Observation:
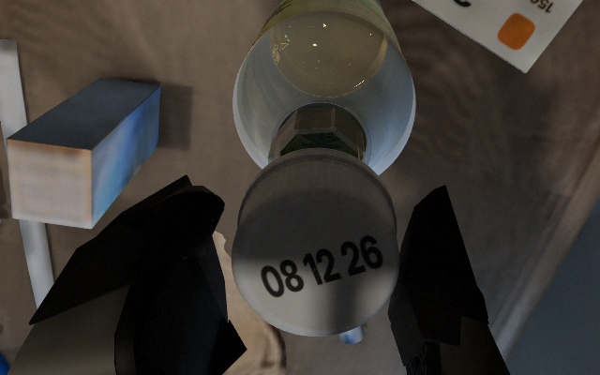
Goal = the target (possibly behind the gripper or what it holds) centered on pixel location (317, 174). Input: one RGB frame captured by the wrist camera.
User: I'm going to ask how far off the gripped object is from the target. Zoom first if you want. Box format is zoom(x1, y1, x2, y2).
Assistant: zoom(150, 50, 440, 340)
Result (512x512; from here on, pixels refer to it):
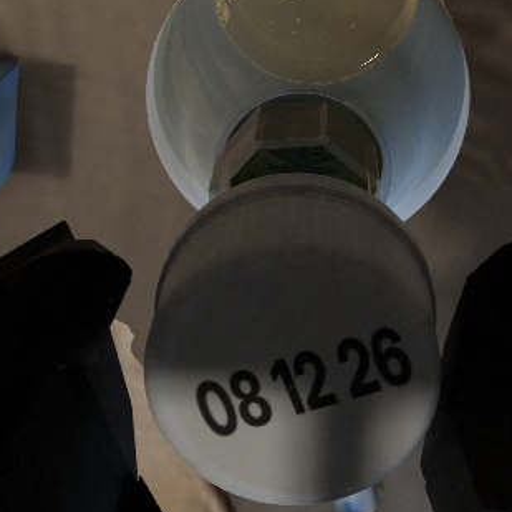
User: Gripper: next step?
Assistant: Swing the gripped object's rear end 3° farther from the camera, pivoting on its leading end. Shift the gripped object 3.1 mm farther from the camera. Then slide it straight on.
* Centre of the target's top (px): [295, 219]
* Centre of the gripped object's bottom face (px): [296, 298]
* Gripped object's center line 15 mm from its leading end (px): [292, 358]
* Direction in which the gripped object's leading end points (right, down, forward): [0.05, -0.37, 0.93]
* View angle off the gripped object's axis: 25°
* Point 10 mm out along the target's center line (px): [293, 248]
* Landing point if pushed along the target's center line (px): [301, 200]
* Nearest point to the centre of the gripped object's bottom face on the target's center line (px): [288, 320]
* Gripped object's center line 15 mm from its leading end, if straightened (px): [292, 365]
